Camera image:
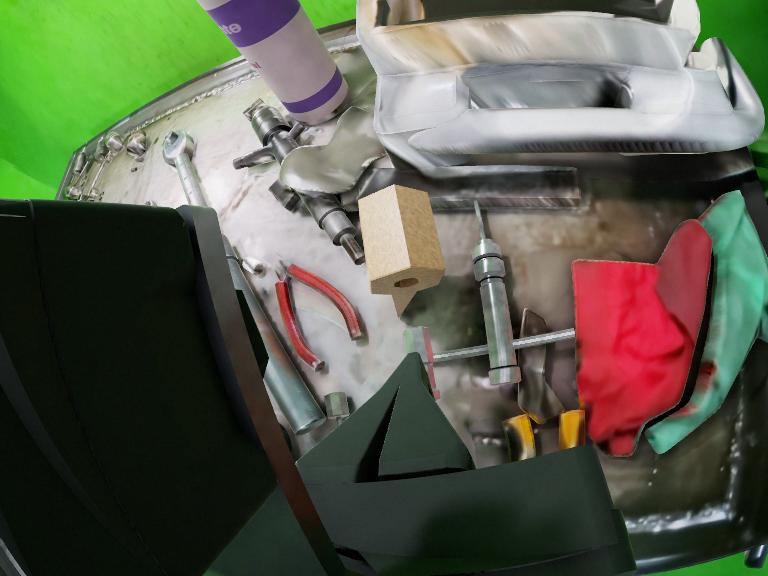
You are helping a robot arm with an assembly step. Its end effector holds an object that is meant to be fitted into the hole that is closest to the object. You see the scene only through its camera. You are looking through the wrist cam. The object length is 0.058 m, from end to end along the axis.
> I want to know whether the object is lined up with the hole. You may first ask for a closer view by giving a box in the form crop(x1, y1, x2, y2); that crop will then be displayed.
crop(340, 250, 480, 390)
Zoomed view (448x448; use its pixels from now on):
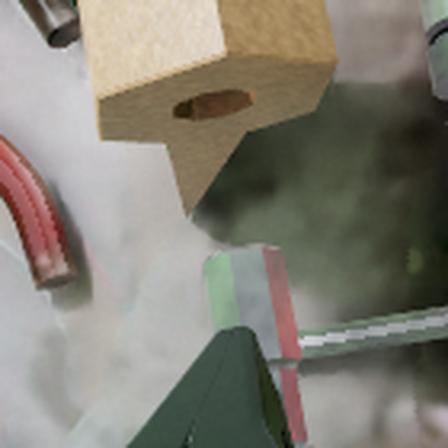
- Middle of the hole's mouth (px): (214, 105)
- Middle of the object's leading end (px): (240, 255)
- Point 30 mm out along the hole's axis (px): (248, 296)
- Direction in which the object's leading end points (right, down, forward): [-0.14, -0.91, 0.38]
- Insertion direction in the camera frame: [-0.15, -0.94, 0.31]
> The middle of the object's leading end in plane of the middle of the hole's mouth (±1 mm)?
No
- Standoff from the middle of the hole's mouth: 24.5 mm
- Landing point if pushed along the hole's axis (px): (211, 97)
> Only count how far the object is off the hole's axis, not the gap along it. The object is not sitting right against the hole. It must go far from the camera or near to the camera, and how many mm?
Far from the camera, by 3.8 mm.
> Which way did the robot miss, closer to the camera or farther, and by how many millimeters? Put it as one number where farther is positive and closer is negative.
-3.8 mm
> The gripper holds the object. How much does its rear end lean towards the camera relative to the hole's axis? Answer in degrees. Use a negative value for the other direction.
+4
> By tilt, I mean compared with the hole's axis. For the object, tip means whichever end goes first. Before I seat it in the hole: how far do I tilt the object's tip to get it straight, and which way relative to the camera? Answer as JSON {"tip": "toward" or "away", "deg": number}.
{"tip": "toward", "deg": 4}
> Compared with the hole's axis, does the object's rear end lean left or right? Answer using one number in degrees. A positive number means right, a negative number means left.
0
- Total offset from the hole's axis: 3.8 mm
